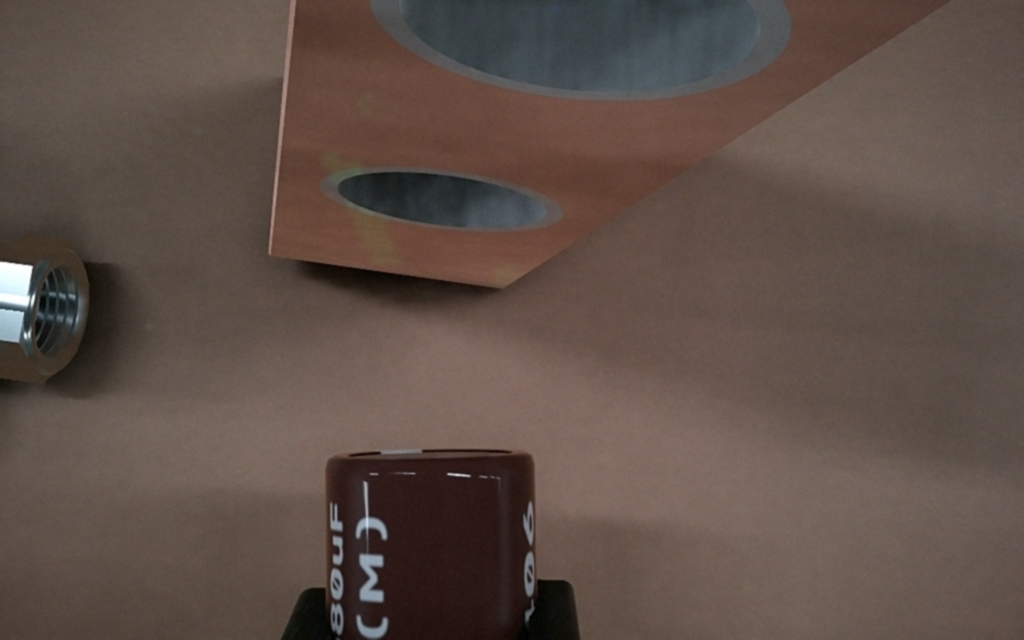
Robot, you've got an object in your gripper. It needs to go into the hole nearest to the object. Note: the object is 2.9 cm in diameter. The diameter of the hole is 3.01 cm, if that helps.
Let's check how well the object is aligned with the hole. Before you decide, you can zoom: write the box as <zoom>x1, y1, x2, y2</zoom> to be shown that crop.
<zoom>170, 30, 780, 640</zoom>
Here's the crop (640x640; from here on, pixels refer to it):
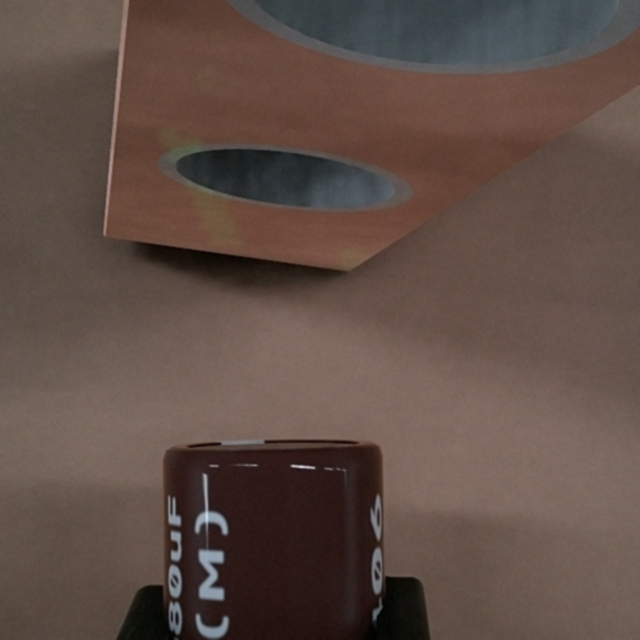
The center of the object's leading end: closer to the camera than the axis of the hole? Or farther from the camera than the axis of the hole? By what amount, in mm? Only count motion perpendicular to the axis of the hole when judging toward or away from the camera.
0.4 mm closer
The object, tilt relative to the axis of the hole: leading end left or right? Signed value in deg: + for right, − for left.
-7
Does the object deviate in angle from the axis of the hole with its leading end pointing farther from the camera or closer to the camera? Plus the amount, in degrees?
4 deg closer
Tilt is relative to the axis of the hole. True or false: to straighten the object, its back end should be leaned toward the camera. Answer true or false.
true
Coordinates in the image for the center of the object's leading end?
[273, 443]
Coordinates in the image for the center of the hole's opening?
[285, 181]
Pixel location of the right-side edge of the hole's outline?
[394, 194]
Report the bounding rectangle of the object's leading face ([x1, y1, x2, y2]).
[163, 438, 382, 450]
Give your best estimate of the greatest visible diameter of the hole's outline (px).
221
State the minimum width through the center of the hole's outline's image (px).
52
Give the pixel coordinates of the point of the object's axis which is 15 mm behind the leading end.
[274, 558]
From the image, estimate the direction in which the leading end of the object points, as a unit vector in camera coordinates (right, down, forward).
[-0.02, -1.00, 0.07]
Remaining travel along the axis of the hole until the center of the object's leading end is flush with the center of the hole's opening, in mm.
35.7 mm
